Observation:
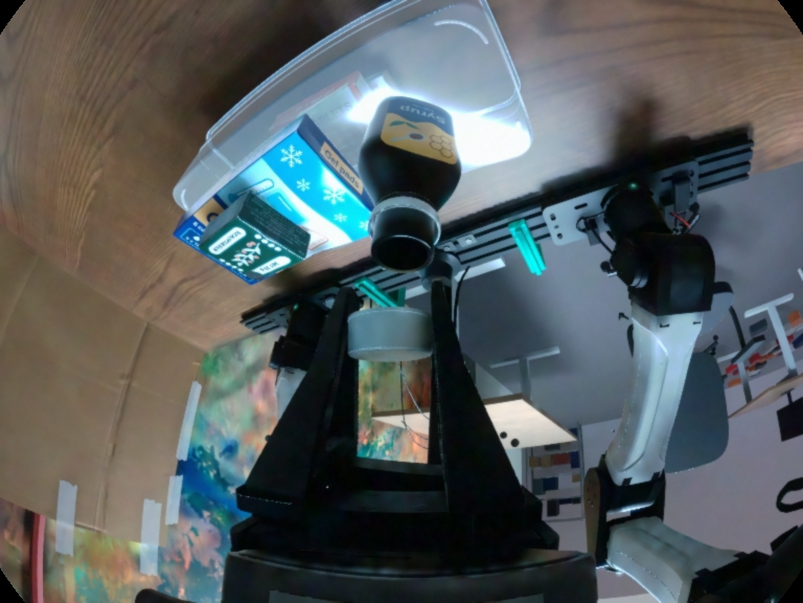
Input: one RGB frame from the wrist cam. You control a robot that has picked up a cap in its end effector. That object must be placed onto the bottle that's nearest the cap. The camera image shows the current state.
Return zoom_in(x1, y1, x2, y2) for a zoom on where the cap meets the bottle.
zoom_in(290, 200, 510, 420)
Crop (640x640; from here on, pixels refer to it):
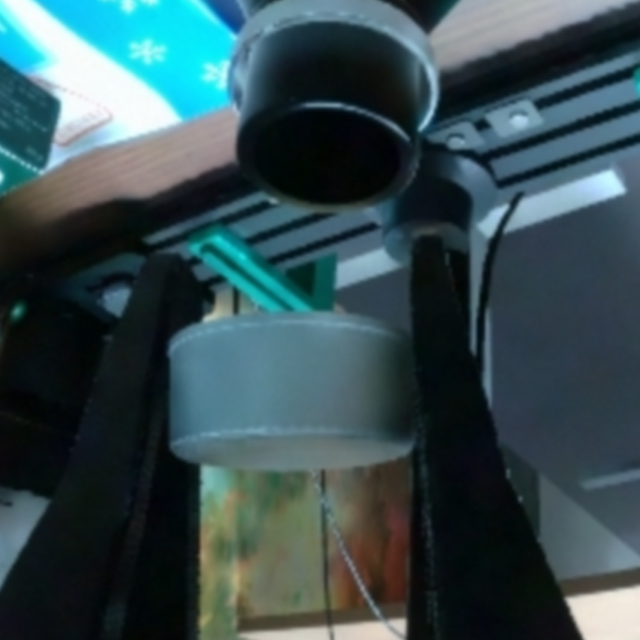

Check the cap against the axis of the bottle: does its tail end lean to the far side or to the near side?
Far side

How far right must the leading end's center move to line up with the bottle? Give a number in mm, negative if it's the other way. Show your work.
Leading end at (290, 346), bottle at (326, 159)
Gap along the axis ≈ 24.8 mm
Pushed straight on, it lands at (305, 189)
Its miss has a component of 18.0 px left
Scale that way ≈ 7.32 px/mm
Offset = 18.0 / 7.32 = 2.5 mm
Final answer: +2.5

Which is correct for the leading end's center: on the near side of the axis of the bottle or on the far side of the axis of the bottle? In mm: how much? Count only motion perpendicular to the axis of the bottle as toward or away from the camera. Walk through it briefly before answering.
Leading end at (290, 346), bottle at (326, 159)
Gap along the axis ≈ 24.8 mm
Pushed straight on, it lands at (305, 189)
Its miss has a component of 31.5 px to the far side
Scale that way ≈ 4.59 px/mm
Offset = 31.5 / 4.59 = 6.9 mm
Final answer: 6.9 mm to the far side

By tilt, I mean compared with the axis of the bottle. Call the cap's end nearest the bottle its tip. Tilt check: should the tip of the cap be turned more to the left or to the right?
right

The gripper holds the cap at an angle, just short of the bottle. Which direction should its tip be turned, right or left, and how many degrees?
Right, 6 degrees

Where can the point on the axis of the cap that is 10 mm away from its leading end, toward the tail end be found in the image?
(292, 425)

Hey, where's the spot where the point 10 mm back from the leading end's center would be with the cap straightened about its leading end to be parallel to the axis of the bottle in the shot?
(284, 418)
